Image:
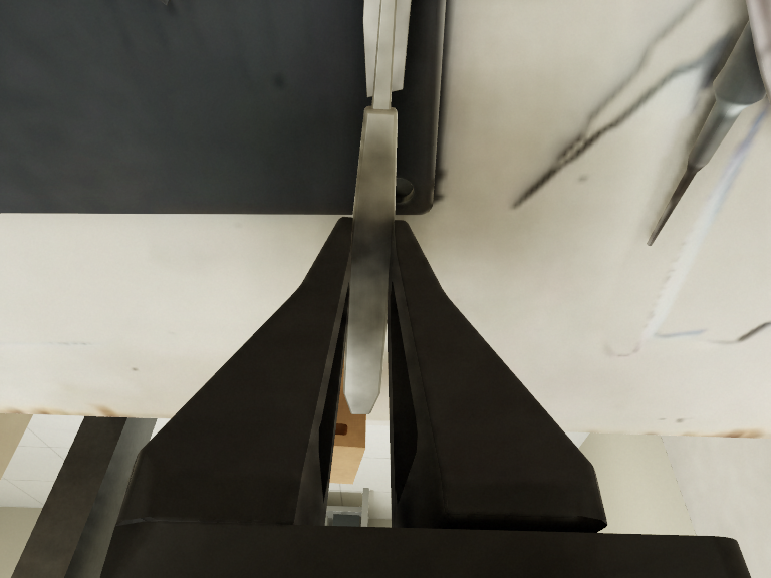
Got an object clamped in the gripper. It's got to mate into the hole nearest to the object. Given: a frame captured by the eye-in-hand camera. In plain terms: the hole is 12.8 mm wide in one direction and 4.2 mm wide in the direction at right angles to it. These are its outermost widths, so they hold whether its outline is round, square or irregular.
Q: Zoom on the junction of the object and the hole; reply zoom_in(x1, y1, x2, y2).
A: zoom_in(300, 320, 440, 460)
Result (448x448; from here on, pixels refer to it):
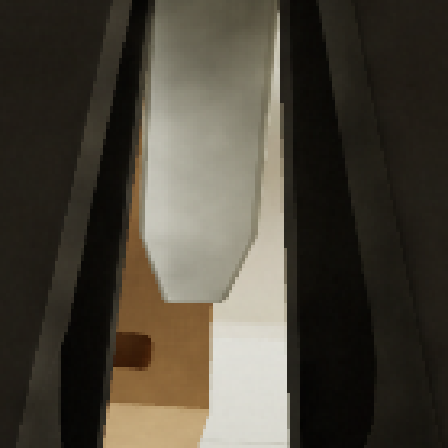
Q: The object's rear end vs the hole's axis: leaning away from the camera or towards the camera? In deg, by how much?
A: 10° away
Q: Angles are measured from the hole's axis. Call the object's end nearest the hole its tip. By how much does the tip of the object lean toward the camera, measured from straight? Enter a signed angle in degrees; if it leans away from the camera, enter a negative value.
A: 10°
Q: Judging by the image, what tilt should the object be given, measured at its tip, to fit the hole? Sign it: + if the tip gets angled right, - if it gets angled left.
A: -8°
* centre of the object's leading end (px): (194, 294)
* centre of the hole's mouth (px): (95, 348)
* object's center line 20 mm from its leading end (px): (202, 161)
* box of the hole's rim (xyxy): [36, 327, 153, 369]
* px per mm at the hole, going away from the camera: 8.5
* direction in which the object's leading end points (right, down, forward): [-0.07, 0.79, 0.61]
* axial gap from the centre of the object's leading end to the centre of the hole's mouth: 16 mm
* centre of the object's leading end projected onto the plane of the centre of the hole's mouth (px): (174, 360)
